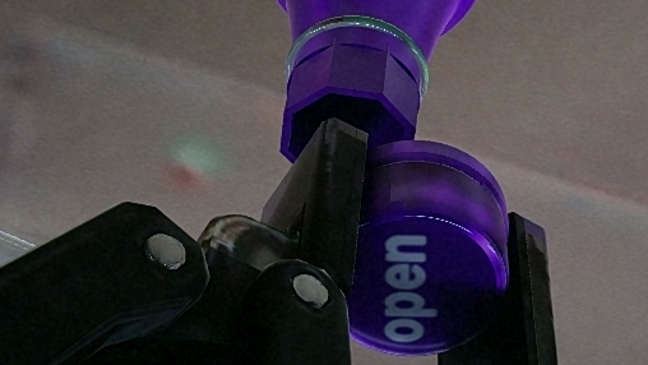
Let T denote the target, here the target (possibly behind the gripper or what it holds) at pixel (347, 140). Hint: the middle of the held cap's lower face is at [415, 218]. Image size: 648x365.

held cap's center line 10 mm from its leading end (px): [414, 257]
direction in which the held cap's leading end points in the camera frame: [-0.04, -0.46, 0.89]
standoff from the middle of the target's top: 17.7 mm
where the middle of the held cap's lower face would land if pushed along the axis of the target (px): [420, 145]
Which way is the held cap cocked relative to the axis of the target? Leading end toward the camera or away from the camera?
away
